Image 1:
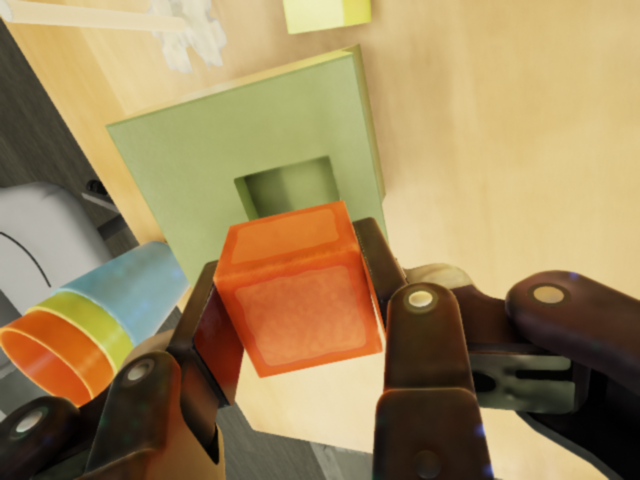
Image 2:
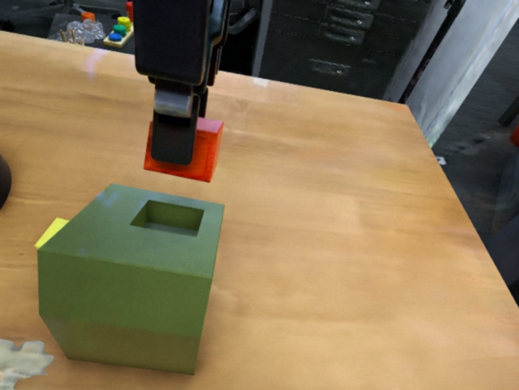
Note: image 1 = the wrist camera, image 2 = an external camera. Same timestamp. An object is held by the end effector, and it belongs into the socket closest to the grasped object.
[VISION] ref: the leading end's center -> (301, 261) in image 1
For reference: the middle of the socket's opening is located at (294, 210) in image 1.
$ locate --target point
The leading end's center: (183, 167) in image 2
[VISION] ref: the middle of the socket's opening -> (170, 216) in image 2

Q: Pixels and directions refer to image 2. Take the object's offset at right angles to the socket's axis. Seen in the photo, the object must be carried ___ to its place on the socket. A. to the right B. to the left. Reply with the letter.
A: B

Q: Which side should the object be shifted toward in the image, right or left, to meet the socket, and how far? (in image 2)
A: Left, 4 mm

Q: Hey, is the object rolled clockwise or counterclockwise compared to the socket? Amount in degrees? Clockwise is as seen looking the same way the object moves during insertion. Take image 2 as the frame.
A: 0.9 degrees clockwise

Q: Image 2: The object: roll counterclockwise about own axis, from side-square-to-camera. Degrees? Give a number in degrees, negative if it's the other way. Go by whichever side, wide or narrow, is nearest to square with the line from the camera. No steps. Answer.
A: -8.5

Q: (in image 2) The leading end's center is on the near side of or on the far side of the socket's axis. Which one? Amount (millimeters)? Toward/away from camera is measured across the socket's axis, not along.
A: 1 mm to the far side

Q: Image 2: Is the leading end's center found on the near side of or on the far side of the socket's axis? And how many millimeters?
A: 1 mm to the far side
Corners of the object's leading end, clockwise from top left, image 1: (228, 225), (343, 196), (365, 292), (265, 315)
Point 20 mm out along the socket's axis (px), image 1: (294, 233)
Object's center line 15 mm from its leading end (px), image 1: (302, 288)
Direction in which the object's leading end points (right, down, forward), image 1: [-0.07, -0.48, 0.87]
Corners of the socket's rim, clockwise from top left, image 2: (147, 199), (204, 209), (196, 237), (129, 225)
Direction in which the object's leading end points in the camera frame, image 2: [-0.22, 0.91, 0.35]
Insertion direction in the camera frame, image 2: [-0.22, 0.91, 0.36]
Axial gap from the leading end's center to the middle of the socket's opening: 34 mm
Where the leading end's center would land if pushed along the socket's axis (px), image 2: (176, 216)
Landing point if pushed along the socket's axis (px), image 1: (300, 217)

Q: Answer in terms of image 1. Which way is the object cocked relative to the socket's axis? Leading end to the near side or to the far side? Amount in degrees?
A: 0.1 degrees to the near side
